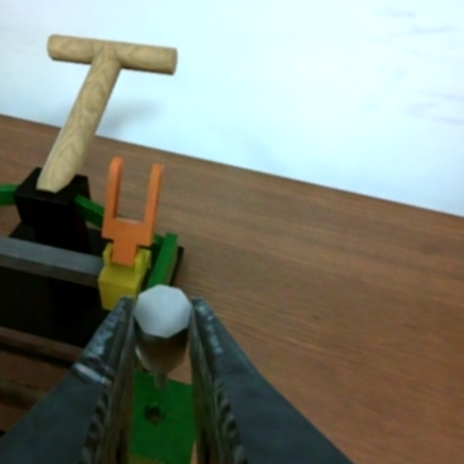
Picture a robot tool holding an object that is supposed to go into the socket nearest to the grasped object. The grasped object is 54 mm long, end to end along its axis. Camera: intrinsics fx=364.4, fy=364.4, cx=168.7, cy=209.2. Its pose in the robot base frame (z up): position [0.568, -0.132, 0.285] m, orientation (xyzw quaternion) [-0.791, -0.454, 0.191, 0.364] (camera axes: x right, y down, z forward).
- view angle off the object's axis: 19.1°

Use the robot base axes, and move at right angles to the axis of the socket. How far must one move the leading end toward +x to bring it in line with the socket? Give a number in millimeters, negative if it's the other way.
+2.2

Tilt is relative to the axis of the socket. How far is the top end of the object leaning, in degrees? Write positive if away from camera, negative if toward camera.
-3.3°

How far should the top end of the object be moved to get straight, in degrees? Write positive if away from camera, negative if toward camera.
+3.3°
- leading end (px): [161, 388]
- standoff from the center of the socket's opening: 13.2 mm

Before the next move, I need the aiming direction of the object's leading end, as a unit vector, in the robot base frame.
[-0.05, 0.03, -1.00]
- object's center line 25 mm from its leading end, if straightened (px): [162, 354]

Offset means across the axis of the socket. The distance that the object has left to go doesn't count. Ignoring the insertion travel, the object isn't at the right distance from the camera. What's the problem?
It's too far from the camera.

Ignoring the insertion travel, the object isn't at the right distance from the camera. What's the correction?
Bring it closer to the camera.
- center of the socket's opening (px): [154, 413]

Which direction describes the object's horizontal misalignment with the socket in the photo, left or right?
Right

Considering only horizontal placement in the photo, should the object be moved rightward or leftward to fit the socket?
It should be moved leftward.
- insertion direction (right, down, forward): [-0.03, 0.75, 0.66]
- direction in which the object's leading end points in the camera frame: [-0.02, 0.71, 0.70]

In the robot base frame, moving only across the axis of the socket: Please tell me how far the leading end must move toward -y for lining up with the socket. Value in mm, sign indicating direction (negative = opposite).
+3.8
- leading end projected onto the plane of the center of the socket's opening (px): [160, 403]

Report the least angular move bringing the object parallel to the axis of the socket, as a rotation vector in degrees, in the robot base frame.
[-2, -3, 0]
